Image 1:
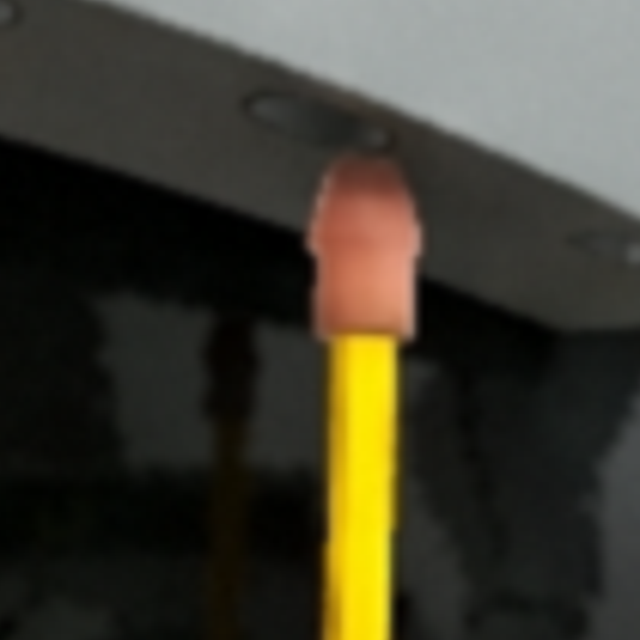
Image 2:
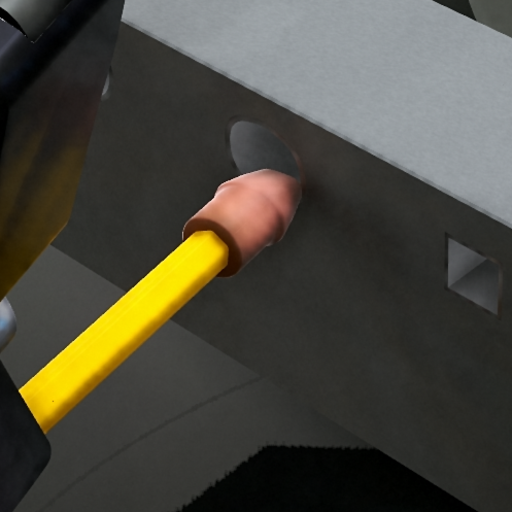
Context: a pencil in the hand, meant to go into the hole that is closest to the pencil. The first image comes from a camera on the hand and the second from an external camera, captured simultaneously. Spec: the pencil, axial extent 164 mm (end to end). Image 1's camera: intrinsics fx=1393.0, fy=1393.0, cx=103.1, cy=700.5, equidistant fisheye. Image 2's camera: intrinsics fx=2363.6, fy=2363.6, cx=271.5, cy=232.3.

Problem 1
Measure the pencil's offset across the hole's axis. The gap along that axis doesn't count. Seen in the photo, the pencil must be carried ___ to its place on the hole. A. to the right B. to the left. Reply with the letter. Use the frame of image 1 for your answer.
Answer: B

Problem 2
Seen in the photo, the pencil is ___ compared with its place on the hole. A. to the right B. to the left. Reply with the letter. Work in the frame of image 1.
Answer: A

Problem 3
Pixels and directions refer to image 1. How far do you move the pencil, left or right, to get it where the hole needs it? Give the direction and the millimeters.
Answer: 6 mm left

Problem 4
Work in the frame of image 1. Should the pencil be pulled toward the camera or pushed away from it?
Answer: pulled

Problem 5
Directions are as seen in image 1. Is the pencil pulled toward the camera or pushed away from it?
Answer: pushed

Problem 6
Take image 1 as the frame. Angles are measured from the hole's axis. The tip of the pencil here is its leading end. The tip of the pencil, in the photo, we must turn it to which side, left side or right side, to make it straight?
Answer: right

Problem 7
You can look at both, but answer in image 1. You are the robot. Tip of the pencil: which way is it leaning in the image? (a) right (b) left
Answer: b
